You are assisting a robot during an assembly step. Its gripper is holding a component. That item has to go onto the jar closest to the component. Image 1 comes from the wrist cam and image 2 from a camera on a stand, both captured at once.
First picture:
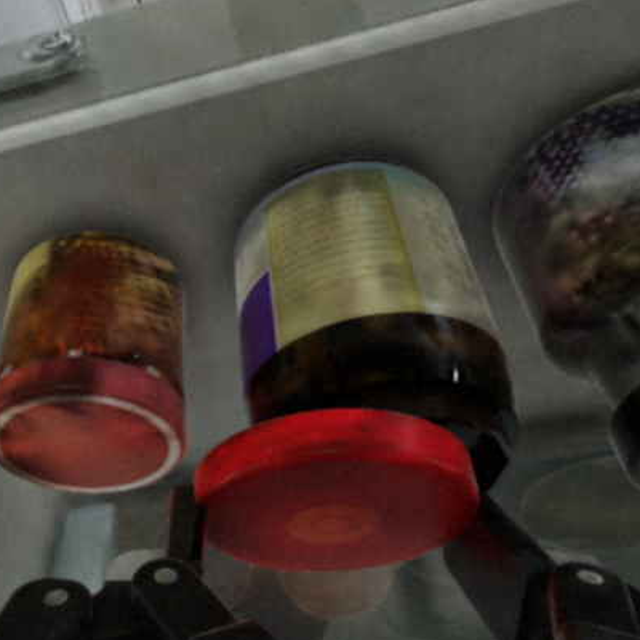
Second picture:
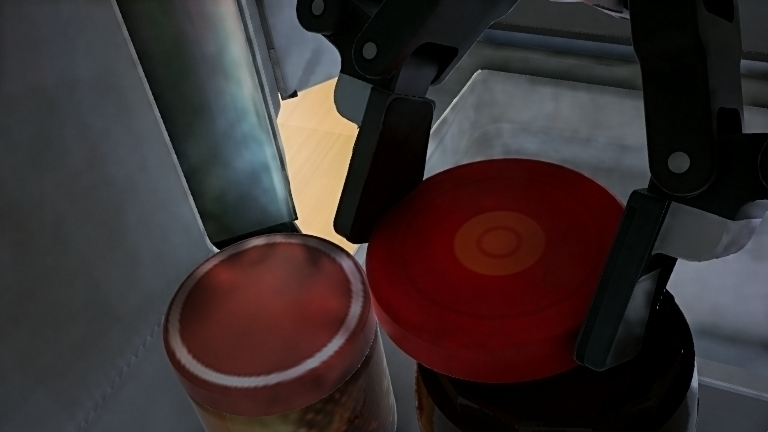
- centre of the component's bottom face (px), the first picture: (327, 481)
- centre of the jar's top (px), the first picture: (389, 480)
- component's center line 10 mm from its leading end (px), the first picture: (332, 521)
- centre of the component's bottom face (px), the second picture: (502, 274)
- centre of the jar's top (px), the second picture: (551, 321)
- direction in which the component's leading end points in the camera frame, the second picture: [0.16, 0.73, 0.67]
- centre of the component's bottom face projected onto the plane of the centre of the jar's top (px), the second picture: (502, 281)
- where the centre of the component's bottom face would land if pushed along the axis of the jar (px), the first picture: (326, 472)
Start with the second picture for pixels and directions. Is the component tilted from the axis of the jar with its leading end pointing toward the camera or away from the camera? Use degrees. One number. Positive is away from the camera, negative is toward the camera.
-1
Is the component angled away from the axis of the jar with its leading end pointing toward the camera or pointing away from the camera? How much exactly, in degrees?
toward, 1 degree
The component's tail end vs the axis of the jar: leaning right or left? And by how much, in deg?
left, 1 degree
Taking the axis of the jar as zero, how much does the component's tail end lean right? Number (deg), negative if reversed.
-1
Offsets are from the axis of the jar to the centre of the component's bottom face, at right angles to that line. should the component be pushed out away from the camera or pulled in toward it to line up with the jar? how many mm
pulled in toward the camera, 13 mm
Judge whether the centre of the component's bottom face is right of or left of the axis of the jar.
left
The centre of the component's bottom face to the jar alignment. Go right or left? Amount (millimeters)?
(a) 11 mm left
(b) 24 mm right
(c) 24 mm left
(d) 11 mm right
d
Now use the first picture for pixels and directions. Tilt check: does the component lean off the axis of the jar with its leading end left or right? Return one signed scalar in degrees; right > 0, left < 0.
1
